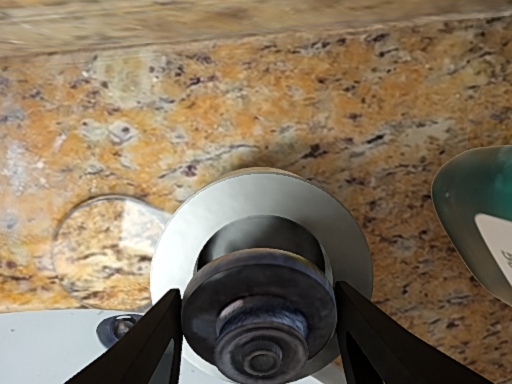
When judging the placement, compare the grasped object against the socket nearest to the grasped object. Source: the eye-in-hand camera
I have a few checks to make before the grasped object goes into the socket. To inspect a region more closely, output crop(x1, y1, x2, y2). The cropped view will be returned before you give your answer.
crop(120, 74, 430, 384)
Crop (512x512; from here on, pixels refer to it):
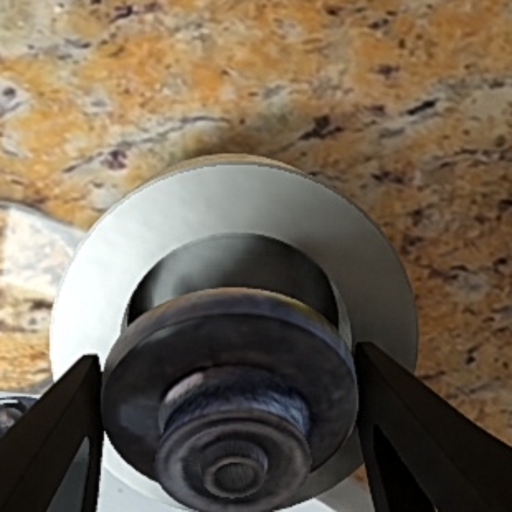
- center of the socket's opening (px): [235, 346]
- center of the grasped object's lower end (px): [229, 389]
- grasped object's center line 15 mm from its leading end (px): [232, 455]
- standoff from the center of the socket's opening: 12 mm
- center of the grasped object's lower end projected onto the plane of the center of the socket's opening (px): [227, 364]

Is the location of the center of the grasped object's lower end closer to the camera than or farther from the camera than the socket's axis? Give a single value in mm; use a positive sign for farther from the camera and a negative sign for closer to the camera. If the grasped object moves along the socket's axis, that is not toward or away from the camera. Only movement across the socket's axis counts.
4

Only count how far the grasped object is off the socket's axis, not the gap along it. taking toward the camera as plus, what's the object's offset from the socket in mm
-4 mm

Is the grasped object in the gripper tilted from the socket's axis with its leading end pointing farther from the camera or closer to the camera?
closer

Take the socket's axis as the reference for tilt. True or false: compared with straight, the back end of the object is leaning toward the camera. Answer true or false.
false

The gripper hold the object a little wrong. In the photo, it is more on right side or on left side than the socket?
Left side
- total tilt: 21°
